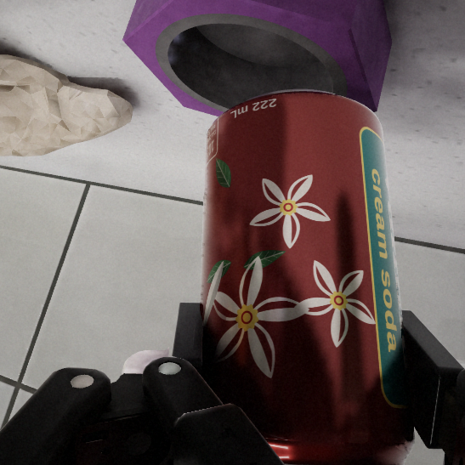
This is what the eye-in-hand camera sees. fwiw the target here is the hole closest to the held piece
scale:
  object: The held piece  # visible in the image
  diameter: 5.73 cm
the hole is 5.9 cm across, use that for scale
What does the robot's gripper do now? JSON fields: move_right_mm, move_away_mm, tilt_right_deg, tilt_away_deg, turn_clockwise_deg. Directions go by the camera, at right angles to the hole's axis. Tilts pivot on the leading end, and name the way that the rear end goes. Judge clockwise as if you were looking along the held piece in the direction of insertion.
{"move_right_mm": -18.7, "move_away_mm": 3.0, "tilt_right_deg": -14, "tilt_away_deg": 7, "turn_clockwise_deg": 0}
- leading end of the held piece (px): (291, 127)
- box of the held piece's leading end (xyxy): [219, 85, 366, 159]
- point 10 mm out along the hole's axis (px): (241, 102)
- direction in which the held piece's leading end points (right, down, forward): [0.04, -0.93, 0.36]
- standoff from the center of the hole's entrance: 16.0 mm
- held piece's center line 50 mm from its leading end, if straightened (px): (253, 270)
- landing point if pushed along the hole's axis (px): (301, 85)
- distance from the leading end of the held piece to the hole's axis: 18.9 mm
